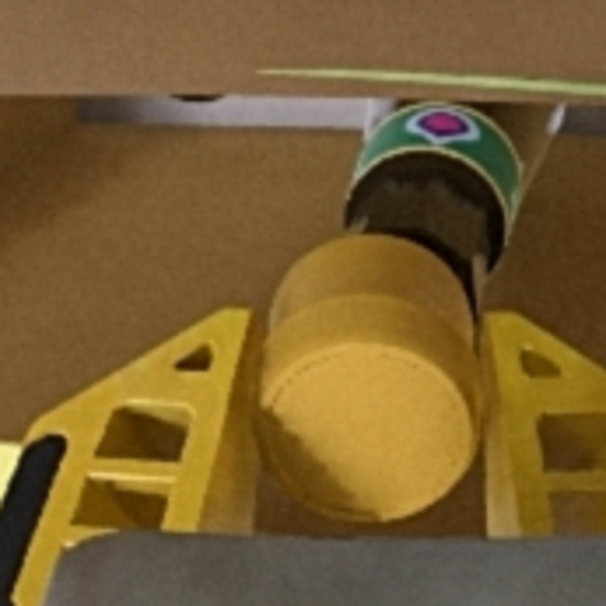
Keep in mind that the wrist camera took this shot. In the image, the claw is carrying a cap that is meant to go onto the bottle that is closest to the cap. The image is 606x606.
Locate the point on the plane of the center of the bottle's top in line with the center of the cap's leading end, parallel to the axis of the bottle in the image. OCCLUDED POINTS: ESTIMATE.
[383, 292]
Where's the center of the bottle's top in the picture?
[402, 295]
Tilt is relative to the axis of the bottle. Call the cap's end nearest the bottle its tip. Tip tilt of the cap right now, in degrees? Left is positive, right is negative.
+8°
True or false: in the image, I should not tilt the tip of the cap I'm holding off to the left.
True
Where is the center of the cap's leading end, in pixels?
[371, 326]
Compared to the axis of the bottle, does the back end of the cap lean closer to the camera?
yes
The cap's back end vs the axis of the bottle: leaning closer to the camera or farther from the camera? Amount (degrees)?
closer, 5°
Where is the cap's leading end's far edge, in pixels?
[343, 407]
